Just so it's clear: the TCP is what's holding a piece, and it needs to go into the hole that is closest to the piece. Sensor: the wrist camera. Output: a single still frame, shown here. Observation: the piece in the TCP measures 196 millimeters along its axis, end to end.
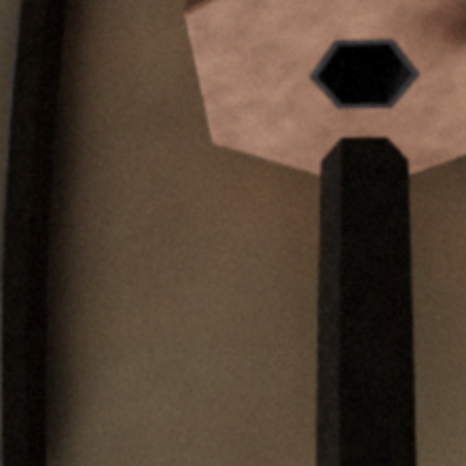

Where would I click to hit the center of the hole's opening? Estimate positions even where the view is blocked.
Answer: x=364, y=75
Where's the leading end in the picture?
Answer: x=364, y=160
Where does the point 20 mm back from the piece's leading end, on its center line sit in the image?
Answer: x=365, y=304
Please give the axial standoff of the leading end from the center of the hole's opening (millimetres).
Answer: 15.3 mm
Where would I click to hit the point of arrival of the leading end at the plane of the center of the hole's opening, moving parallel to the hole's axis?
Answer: x=363, y=75
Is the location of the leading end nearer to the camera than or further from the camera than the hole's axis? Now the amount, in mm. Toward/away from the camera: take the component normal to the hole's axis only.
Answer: 0.0 mm
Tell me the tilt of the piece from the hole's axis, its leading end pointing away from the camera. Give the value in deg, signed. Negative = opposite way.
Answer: -4.6
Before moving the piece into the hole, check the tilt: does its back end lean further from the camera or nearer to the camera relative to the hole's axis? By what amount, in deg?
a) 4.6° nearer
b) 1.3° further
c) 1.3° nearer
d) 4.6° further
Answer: d
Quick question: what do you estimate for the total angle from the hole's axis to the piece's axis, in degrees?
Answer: 4.6°
